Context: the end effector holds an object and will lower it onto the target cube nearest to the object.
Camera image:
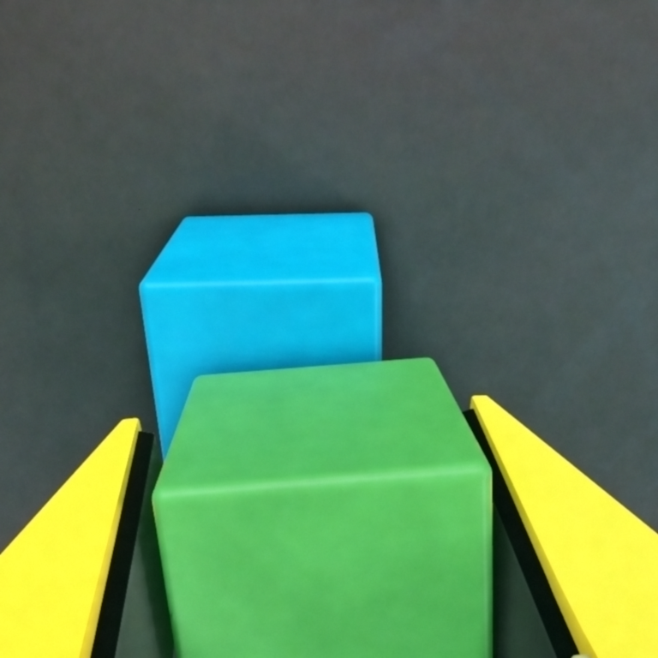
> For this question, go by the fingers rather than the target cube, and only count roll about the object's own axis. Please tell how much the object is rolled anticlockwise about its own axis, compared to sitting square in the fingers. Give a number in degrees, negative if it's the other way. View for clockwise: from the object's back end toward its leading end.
1

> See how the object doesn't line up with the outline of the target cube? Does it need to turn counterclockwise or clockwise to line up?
clockwise

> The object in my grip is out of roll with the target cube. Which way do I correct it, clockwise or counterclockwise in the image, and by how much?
Clockwise, by 2°.

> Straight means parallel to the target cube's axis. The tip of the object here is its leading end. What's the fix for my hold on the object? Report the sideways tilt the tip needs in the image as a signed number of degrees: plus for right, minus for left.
2°

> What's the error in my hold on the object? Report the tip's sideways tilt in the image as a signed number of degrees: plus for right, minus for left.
-2°

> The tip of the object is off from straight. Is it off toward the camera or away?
away

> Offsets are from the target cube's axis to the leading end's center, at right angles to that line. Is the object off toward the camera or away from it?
away

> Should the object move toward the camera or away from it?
toward

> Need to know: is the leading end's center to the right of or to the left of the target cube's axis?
Right

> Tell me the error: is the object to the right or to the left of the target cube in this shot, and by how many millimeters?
To the right, 8.4 millimeters
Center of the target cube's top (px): (266, 388)
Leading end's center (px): (322, 472)
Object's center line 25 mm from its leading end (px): (331, 592)
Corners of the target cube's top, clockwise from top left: (134, 281), (383, 276), (382, 483), (164, 486)
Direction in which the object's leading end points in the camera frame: [-0.04, -0.29, 0.96]
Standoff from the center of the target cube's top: 4.4 mm
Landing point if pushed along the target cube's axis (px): (323, 453)
